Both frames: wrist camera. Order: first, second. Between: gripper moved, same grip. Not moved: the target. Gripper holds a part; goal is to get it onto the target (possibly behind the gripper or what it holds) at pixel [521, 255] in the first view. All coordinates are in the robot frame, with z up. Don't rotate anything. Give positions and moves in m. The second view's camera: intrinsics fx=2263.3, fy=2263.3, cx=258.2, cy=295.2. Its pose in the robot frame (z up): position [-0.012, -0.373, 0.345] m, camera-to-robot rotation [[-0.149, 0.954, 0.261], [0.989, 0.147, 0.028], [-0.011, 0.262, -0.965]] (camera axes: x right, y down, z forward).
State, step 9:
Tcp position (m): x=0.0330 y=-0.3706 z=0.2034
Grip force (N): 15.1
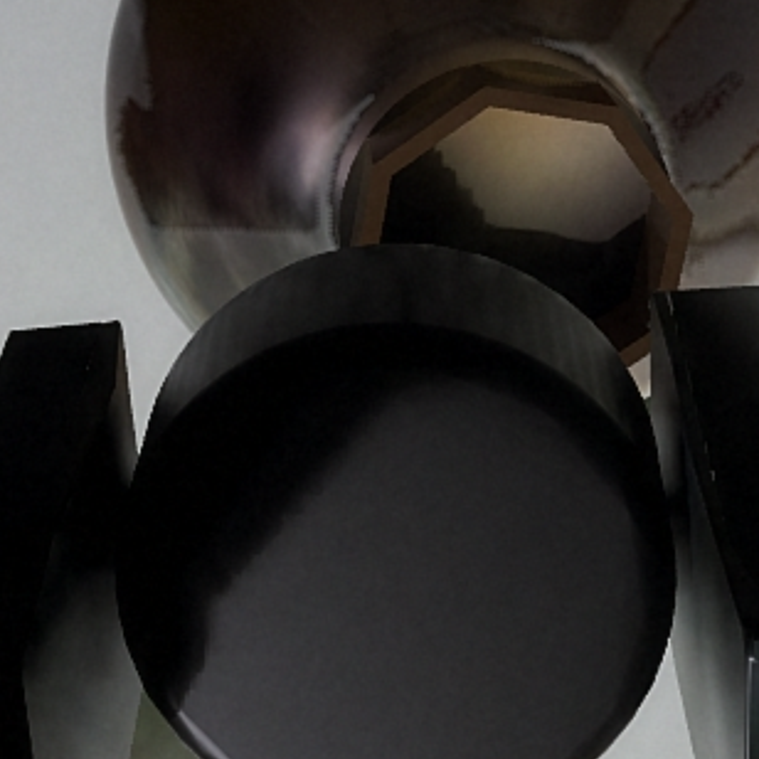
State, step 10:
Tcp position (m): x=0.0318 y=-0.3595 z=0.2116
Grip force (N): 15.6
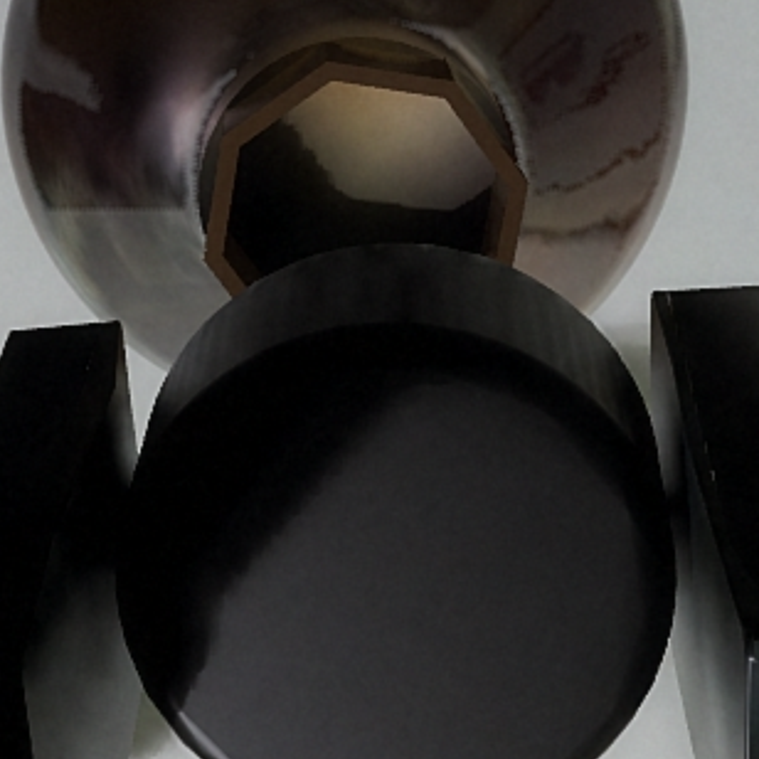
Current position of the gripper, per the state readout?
x=0.0318 y=-0.3595 z=0.2116
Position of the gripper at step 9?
x=0.0330 y=-0.3706 z=0.2034
